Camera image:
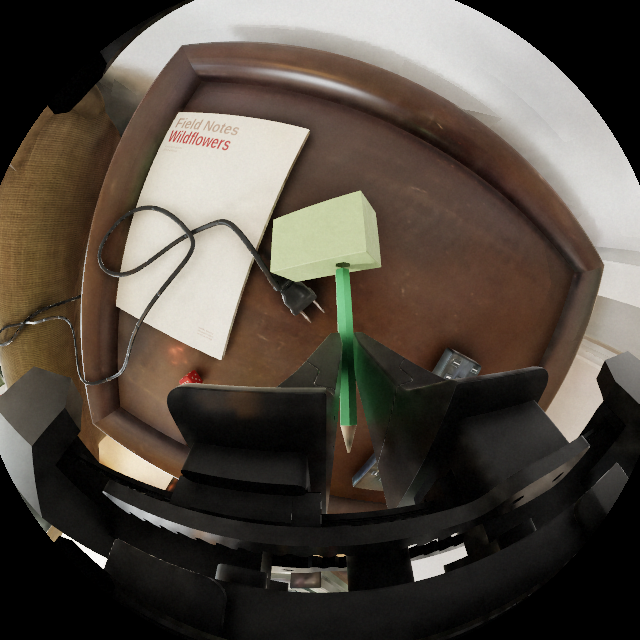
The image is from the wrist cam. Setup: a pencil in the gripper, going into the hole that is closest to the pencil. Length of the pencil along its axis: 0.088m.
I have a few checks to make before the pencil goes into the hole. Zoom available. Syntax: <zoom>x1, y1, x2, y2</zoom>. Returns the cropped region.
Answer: <zoom>290, 240, 390, 340</zoom>
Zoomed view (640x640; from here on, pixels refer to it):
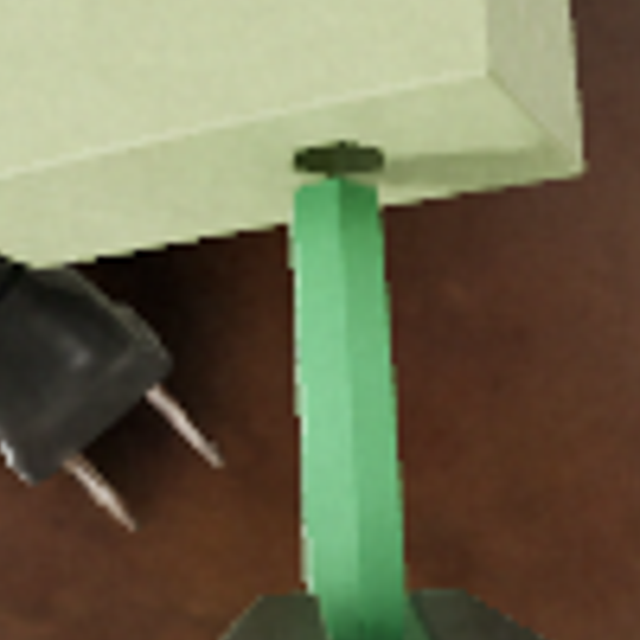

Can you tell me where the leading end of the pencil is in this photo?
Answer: (333, 201)

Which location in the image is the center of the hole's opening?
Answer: (339, 159)

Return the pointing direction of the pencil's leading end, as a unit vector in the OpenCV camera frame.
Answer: [-0.01, -0.93, 0.36]

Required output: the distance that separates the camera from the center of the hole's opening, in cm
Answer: 12.4 cm

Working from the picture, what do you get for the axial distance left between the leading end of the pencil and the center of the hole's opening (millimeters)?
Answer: 2

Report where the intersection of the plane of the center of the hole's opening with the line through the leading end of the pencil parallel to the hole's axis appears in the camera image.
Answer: (332, 173)

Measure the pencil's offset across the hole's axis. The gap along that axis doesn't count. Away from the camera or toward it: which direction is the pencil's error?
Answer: Away from the camera.

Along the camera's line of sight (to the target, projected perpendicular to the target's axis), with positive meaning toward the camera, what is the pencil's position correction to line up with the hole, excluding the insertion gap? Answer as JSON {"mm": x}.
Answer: {"mm": 3}

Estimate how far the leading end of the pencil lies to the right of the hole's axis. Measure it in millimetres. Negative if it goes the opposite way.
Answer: -1

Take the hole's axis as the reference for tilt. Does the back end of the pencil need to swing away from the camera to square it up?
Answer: Yes

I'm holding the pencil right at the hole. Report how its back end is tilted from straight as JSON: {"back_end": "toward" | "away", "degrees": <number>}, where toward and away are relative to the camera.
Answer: {"back_end": "toward", "degrees": 14}

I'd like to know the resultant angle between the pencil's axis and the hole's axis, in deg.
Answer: 14
